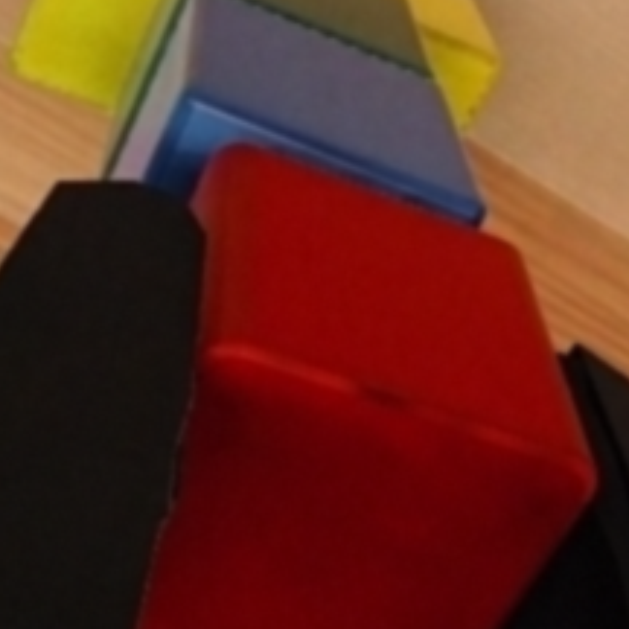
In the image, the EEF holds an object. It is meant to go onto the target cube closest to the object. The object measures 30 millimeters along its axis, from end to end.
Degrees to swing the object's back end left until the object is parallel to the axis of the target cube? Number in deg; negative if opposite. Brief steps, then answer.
Leading end at (314, 321)
20 mm back along its center line: (323, 467)
If it were straight, that would be at (325, 463)
The difference has a component of 2.1 px left
At about 13.2 px/mm, that's 2.1 / 13.2 = 0.2 mm
Its back end leans asin(0.2 / 20) = 1° that way, so its leading end points right
=> -1
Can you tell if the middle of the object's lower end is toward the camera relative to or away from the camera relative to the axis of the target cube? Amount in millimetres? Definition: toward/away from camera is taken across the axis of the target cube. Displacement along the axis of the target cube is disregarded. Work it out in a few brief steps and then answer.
Leading end at (314, 321), target cube at (274, 286)
Gap along the axis ≈ 0.4 mm
Pushed straight on, it lands at (314, 319)
Its miss has a component of 34.4 px away from the camera
Scale that way ≈ 9.59 px/mm
Offset = 34.4 / 9.59 = 3.6 mm
=> away, 3.6 mm
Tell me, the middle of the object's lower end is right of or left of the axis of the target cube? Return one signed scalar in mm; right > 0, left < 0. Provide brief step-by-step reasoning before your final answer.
Leading end at (314, 321), target cube at (274, 286)
Gap along the axis ≈ 0.4 mm
Pushed straight on, it lands at (314, 319)
Its miss has a component of 37.5 px right
Scale that way ≈ 11.22 px/mm
Offset = 37.5 / 11.22 = 3.3 mm
=> 3.3
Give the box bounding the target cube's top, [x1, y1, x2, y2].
[61, 85, 496, 458]
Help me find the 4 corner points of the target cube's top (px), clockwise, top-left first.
(182, 85), (496, 211), (353, 458), (61, 359)
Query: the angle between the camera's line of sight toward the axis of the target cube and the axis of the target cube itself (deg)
31°
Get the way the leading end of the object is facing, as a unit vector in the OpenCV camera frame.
[-0.05, -0.47, 0.88]
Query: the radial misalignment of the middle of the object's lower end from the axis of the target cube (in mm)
4.9 mm
